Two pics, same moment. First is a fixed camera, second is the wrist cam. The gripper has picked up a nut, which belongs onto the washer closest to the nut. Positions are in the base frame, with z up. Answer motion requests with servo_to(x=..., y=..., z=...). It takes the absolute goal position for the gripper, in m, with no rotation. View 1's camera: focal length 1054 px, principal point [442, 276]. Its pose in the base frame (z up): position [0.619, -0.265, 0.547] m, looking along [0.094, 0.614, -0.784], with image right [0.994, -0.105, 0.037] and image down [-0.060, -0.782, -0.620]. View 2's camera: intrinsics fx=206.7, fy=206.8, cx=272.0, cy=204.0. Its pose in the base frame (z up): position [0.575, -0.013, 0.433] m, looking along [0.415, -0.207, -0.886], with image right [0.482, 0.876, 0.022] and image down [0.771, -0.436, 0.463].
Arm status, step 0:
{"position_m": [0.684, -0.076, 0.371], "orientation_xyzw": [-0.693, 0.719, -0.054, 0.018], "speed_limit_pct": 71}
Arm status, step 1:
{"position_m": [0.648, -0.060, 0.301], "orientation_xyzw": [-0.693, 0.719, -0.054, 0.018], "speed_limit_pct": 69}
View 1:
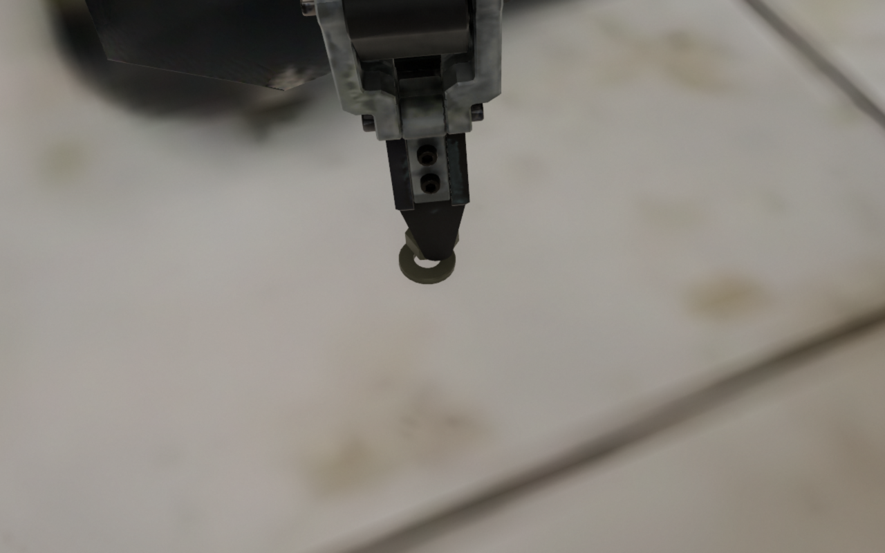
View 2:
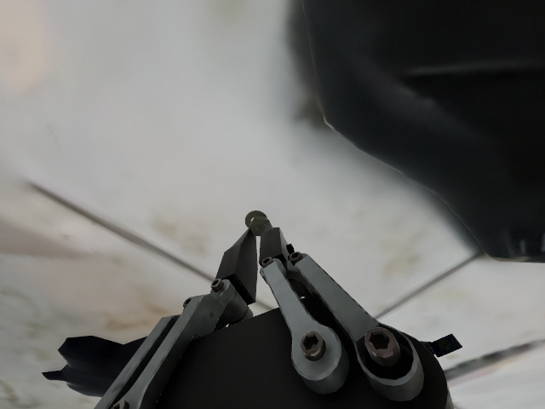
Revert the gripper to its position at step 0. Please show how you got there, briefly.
Now at [0.648, -0.060, 0.301]
Move by [0.036, -0.016, 0.070]
x: 0.648 + 0.036 = 0.684
y: -0.060 - 0.016 = -0.076
z: 0.301 + 0.070 = 0.371
Answer: servo_to(x=0.684, y=-0.076, z=0.371)

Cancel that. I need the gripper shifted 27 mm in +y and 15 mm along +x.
servo_to(x=0.663, y=-0.033, z=0.301)
